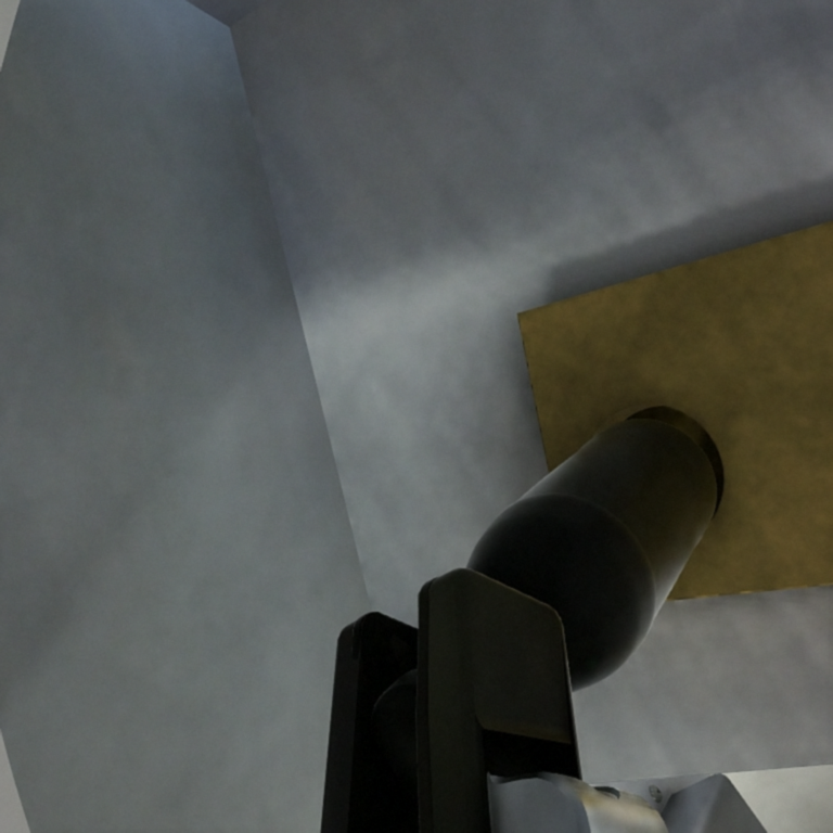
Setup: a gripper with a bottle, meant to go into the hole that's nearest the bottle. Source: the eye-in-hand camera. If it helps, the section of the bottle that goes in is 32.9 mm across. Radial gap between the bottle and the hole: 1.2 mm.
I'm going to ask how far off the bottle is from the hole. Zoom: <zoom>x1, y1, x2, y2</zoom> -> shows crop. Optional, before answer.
<zoom>420, 330, 760, 670</zoom>
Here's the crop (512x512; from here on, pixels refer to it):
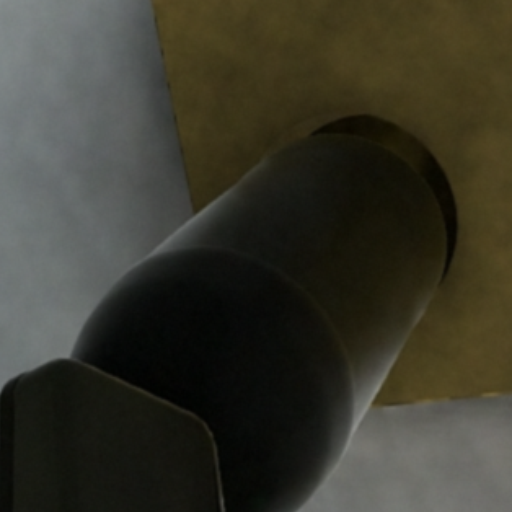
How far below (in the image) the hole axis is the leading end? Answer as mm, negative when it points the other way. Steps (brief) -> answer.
Leading end at (342, 231), hole at (346, 219)
Gap along the axis ≈ 8.9 mm
Pushed straight in, it lands at (355, 227)
Its miss has a component of 7.1 px toward the bottom of the picture
Scale that way ≈ 6.14 px/mm
Offset = 7.1 / 6.14 = 1.2 mm
Answer: 1.2
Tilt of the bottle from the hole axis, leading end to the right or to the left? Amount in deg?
Right, 2°
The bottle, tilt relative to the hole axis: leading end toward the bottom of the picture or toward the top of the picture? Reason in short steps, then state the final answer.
Leading end at (342, 231)
50 mm back along its center line: (236, 356)
If it were straight, that would be at (244, 259)
The difference has a component of 99.3 px toward the bottom of the picture
At about 8.28 px/mm, that's 99.3 / 8.28 = 12.0 mm
Its rear end leans asin(12.0 / 50) = 14° that way, so its leading end points toward the top of the picture
Answer: Up
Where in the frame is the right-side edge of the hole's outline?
(460, 223)
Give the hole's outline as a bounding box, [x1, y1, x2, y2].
[244, 112, 457, 327]
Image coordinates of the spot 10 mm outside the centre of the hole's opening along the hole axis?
(331, 223)
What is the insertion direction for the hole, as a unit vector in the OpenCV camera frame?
[0.49, 0.00, 0.87]
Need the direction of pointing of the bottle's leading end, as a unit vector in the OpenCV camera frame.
[0.50, -0.24, 0.83]
